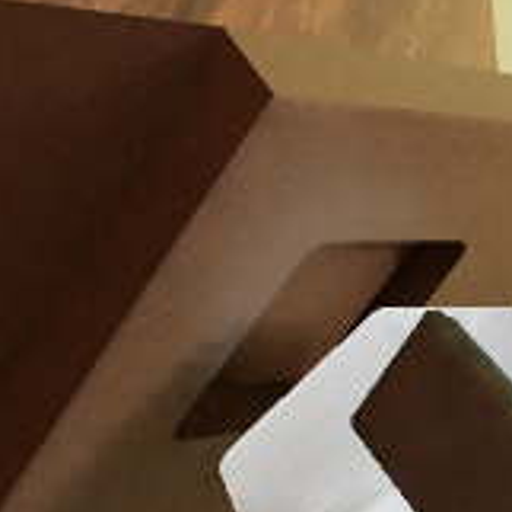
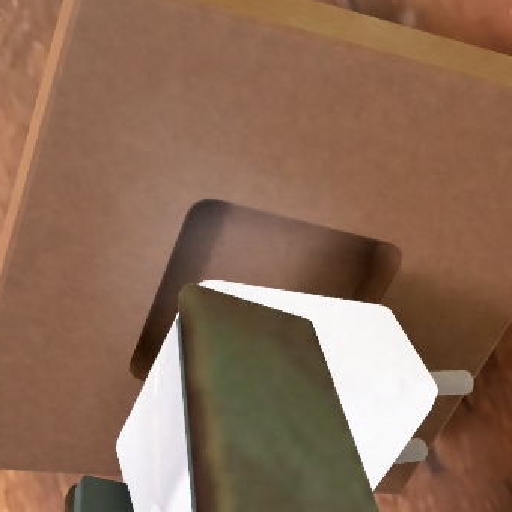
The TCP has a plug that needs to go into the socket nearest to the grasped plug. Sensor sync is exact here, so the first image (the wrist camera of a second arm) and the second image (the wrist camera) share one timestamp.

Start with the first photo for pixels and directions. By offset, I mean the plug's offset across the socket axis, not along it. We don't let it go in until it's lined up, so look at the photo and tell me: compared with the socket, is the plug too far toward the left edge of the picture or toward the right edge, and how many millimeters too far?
Toward the right edge, 2.5 mm

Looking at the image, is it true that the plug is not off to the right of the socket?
No

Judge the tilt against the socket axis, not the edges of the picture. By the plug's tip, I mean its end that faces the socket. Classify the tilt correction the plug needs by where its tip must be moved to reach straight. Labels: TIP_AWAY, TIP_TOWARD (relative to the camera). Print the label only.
TIP_AWAY

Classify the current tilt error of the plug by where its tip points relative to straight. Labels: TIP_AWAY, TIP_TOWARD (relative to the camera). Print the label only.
TIP_TOWARD

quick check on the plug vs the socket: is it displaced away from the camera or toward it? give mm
toward the camera, 4.6 mm

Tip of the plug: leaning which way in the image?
Right

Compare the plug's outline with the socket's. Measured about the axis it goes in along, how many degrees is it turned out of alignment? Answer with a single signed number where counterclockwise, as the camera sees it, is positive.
-3 degrees

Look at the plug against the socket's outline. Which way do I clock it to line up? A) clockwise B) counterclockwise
B

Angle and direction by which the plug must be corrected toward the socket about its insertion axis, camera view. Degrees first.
3° counterclockwise
